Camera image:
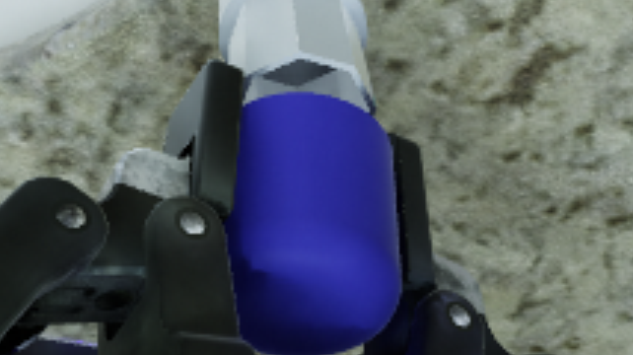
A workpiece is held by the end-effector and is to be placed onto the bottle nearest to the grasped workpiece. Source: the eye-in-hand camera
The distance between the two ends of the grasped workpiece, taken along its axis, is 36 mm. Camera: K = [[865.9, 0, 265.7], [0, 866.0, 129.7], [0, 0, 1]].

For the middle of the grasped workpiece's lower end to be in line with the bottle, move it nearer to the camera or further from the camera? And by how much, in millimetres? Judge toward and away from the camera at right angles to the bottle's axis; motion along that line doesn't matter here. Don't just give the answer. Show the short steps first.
Leading end at (299, 159), bottle at (303, 115)
Gap along the axis ≈ 12.6 mm
Pushed straight on, it lands at (295, 122)
Its miss has a component of 6.7 px further from the camera
Scale that way ≈ 3.97 px/mm
Offset = 6.7 / 3.97 = 1.7 mm
Answer: nearer, 1.7 mm

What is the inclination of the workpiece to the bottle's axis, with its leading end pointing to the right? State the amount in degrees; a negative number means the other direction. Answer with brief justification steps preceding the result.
Leading end at (299, 159)
30 mm back along its center line: (297, 288)
If it were straight, that would be at (309, 268)
The difference has a component of 14.9 px to the left
At about 5.91 px/mm, that's 14.9 / 5.91 = 2.5 mm
Its rear end leans asin(2.5 / 30) = 5° that way, so its leading end points to the right
Answer: +5

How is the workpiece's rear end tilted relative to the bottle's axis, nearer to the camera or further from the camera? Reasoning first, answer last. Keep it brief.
If it were straight, the workpiece would be seen about 38° from end-on
It's seen about 48° from end-on
Its rear end leans 48 - 38 = 10° further from the camera, so its leading end points nearer to the camera
Answer: further

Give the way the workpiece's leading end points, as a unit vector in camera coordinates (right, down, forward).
[0.04, -0.71, 0.70]

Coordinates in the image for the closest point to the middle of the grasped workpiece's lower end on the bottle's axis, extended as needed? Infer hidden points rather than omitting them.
(307, 151)
